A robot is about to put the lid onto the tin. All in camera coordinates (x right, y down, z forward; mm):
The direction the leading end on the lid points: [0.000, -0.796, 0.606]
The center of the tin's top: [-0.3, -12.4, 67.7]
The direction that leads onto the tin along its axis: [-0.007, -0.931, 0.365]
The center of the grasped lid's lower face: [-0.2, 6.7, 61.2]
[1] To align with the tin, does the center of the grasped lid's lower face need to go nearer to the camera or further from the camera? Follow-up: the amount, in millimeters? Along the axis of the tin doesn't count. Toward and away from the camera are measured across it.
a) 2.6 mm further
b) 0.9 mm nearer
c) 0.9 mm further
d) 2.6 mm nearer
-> b
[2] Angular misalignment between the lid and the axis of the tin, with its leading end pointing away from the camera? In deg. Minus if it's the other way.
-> 16
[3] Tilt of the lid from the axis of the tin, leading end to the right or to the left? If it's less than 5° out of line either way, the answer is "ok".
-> ok
